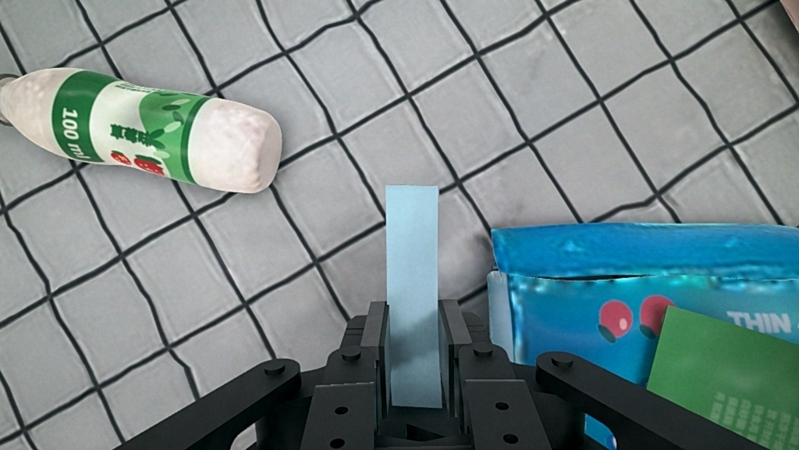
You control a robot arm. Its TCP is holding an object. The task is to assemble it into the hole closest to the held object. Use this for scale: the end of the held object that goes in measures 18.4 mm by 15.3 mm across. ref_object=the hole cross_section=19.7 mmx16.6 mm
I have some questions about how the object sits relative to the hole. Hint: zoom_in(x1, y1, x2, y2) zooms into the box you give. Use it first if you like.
zoom_in(300, 190, 540, 430)
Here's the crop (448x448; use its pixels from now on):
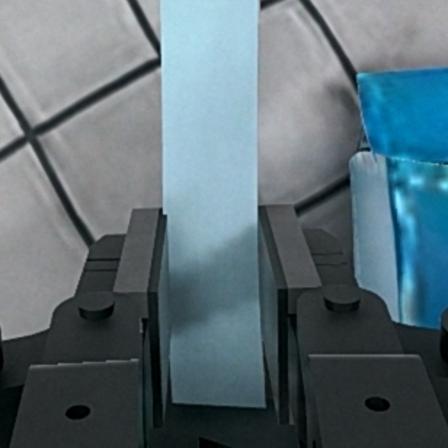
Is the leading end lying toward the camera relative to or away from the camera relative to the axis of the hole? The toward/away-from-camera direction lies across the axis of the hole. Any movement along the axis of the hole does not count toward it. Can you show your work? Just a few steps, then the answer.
Leading end at (220,381), hole at (220,375)
Gap along the axis ≈ 1.4 mm
Pushed straight in, it lands at (220,388)
Its miss has a component of 12.2 px toward the camera
Scale that way ≈ 2.84 px/mm
Offset = 12.2 / 2.84 = 4.3 mm
Final answer: Toward
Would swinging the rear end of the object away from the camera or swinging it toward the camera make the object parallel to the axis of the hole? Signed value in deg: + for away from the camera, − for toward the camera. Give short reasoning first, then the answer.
Leading end at (220,381)
50 mm back along its center line: (214,131)
If it were straight, that would be at (210,130)
The difference has a component of 1.2 px toward the camera
At about 1.42 px/mm, that's 1.2 / 1.42 = 0.8 mm
Its rear end leans asin(0.8 / 50) = 1° that way, so its leading end points away from the camera
Final answer: 1
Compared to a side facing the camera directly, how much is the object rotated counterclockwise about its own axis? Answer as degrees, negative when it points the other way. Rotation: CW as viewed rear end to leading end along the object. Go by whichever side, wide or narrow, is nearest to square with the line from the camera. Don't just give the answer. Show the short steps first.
Across its leading end, its midline runs from (174,379) to (266,383)
Square to the camera, that would run from (174,381) to (266,381)
So it's rolled about 6° clockwise
Final answer: -6
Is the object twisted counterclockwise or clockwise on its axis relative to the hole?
Clockwise
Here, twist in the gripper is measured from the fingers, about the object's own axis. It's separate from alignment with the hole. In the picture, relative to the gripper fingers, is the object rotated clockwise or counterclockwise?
It's rotated clockwise.
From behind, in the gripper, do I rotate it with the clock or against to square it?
against
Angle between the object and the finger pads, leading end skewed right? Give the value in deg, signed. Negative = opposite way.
0
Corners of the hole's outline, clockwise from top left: (172,355), (266,352), (272,398), (169,401)
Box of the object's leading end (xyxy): [168, 357, 267, 407]
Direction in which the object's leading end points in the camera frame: [0.03, 0.98, 0.20]
